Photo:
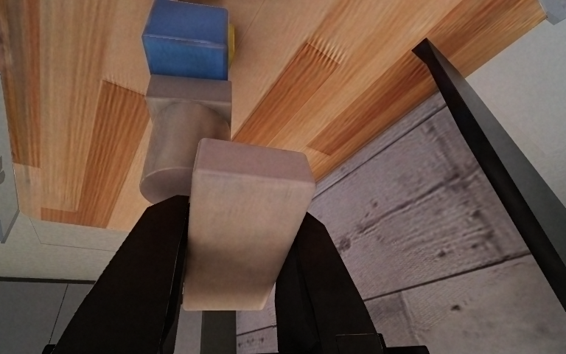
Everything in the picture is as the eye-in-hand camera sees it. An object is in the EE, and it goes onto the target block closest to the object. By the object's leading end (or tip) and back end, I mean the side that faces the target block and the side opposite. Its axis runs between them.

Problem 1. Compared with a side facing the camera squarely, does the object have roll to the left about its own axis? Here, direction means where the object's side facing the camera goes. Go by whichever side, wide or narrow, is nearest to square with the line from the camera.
no
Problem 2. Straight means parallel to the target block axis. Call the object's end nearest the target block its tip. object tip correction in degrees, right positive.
-2
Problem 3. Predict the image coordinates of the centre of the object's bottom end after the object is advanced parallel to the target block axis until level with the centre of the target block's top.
(237, 193)
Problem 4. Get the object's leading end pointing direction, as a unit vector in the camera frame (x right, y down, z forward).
[-0.13, -0.63, 0.77]
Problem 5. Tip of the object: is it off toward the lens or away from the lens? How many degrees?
Away from the lens, 16°
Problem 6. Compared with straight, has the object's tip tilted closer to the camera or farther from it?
Farther from the camera.
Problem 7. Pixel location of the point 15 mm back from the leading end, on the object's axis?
(238, 259)
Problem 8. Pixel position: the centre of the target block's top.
(186, 193)
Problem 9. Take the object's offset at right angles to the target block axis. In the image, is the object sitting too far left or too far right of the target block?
Right
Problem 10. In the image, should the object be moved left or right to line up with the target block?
Left
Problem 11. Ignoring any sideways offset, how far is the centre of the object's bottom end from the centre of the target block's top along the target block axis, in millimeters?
11 mm
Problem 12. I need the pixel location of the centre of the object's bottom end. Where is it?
(238, 220)
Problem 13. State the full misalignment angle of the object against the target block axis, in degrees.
17°
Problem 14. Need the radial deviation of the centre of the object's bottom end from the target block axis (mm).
17 mm
